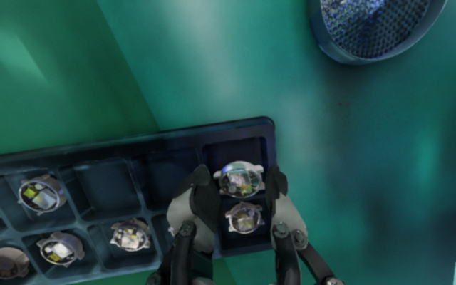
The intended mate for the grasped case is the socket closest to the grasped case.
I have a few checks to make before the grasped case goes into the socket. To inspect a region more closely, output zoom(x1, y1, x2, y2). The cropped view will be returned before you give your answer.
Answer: zoom(160, 70, 300, 210)
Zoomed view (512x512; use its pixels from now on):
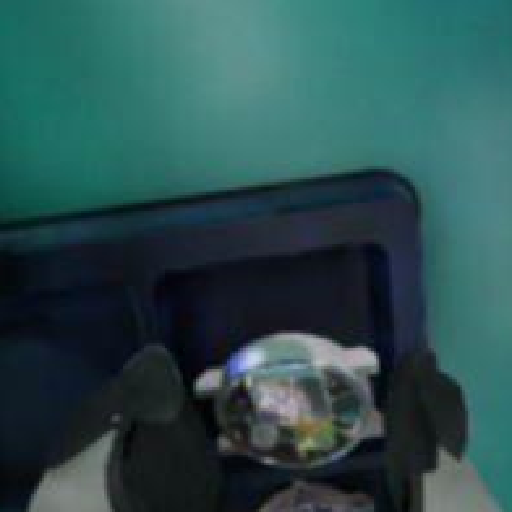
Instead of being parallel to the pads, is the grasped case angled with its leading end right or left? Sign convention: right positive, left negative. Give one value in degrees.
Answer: -3
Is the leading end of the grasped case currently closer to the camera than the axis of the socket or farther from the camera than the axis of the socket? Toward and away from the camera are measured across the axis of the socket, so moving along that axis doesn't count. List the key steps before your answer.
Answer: Leading end at (292, 387), socket at (283, 366)
Gap along the axis ≈ 14.7 mm
Pushed straight in, it lands at (284, 362)
Its miss has a component of 4.0 px closer to the camera
Scale that way ≈ 3.32 px/mm
Offset = 4.0 / 3.32 = 1.2 mm
So: closer
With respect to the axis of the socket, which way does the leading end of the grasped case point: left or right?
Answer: right
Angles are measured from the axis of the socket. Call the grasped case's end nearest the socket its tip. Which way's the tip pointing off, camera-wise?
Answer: Toward the camera.
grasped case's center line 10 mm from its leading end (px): (293, 417)
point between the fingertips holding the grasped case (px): (292, 375)
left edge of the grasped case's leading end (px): (222, 398)
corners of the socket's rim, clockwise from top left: (149, 274), (386, 239), (401, 448), (189, 481)
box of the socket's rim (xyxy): [149, 239, 401, 481]
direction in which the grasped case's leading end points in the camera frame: [0.05, -0.52, 0.86]
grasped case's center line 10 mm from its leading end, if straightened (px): (298, 408)
